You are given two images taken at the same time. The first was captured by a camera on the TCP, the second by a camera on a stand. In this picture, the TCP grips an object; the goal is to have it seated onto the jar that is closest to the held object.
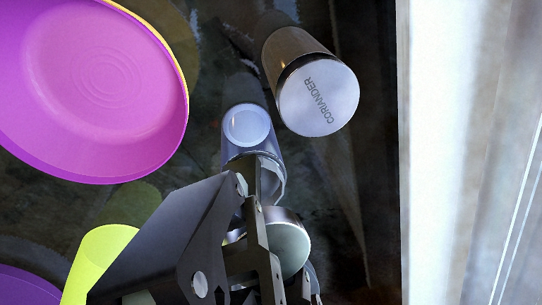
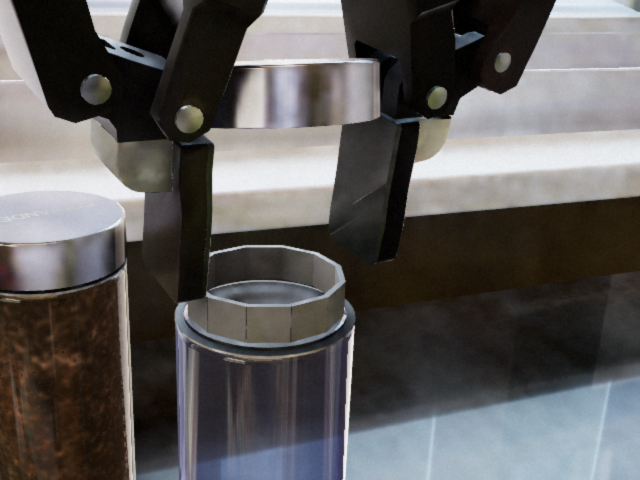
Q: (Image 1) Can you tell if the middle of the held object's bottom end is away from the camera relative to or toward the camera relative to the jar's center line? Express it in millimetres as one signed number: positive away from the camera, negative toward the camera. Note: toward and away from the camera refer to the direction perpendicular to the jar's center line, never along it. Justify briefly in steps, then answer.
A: Image 1: leading end at x=262, y=239, jar at x=255, y=190
Image 2: leading end at x=282, y=119, jar at x=266, y=273
Let g be the gap along the axis, d the offset away from image 1's camera, and s the offset to the right in image 1
s ≈ 0.8 mm
In image 1 it looks 25.6 mm out along the axis: 0.63 g + 0.77 d = 25.6
In image 2 it looks 34.3 mm out along the axis: 0.92 g + 0.06 d + 0.39 s = 34.3
Solving: g = 36.7 mm, d = 3.2 mm
Final answer: +3.2
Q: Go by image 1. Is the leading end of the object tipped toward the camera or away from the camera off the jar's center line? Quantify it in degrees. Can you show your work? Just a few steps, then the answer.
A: Leading end at x=262, y=239
10 mm back along its center line: x=267, y=253
If it were straight, that would be at x=265, y=255
The difference has a component of 0.6 px toward the camera
At about 1.36 px/mm, that's 0.6 / 1.36 = 0.4 mm
Its back end leans asin(0.4 / 10) = 2° that way, so its leading end points away from the camera
Final answer: 2° away
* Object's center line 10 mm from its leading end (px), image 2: x=280, y=73
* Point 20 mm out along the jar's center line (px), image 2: x=268, y=192
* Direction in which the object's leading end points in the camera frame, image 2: [0.03, 0.97, 0.22]
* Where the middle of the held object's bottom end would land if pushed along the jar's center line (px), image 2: x=278, y=271
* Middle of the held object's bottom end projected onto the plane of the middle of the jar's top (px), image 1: x=256, y=193
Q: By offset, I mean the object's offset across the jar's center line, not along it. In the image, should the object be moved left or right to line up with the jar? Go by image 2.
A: Left
